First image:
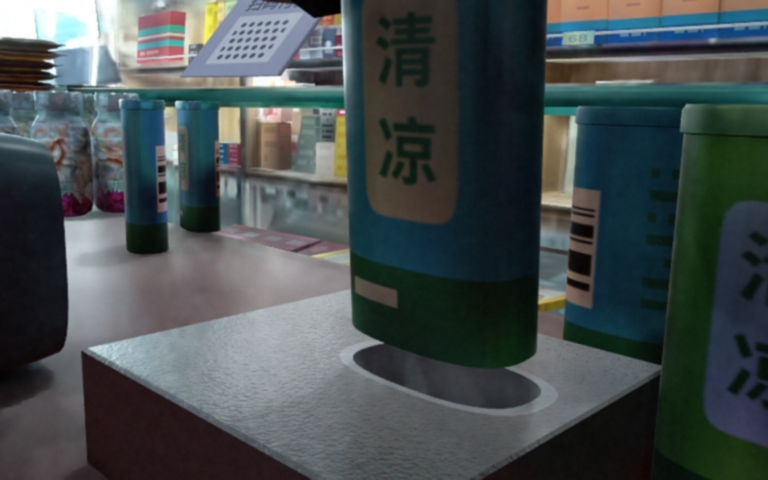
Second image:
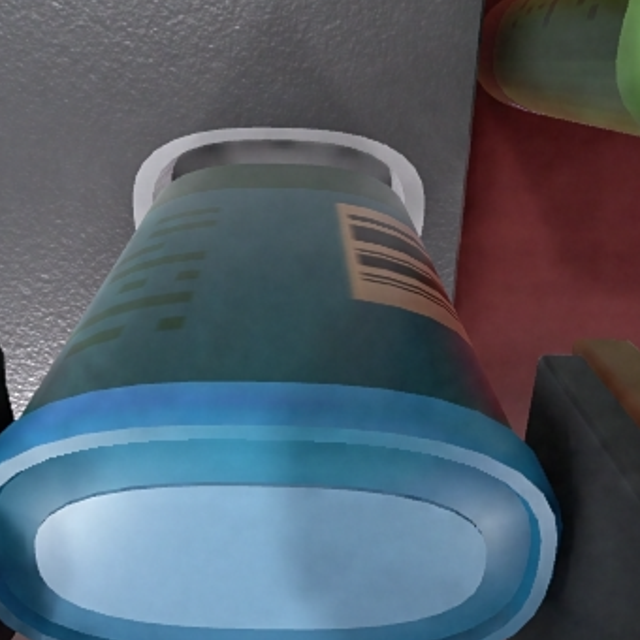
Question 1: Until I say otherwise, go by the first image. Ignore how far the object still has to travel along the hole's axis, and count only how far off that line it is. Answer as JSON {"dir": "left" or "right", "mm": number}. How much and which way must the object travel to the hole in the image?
{"dir": "right", "mm": 0.8}
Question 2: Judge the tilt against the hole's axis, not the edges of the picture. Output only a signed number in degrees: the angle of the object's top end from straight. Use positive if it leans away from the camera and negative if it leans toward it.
-3.8
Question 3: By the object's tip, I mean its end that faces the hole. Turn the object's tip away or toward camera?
toward
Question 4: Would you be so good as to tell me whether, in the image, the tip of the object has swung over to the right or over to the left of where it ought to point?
It has swung 2.2° over to the right.
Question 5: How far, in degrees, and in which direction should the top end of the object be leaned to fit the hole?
2.2° to the right
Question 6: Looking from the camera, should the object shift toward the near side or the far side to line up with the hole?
Far side
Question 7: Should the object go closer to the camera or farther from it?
Farther
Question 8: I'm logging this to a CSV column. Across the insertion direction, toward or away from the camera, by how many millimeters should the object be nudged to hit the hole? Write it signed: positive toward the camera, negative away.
-1.6
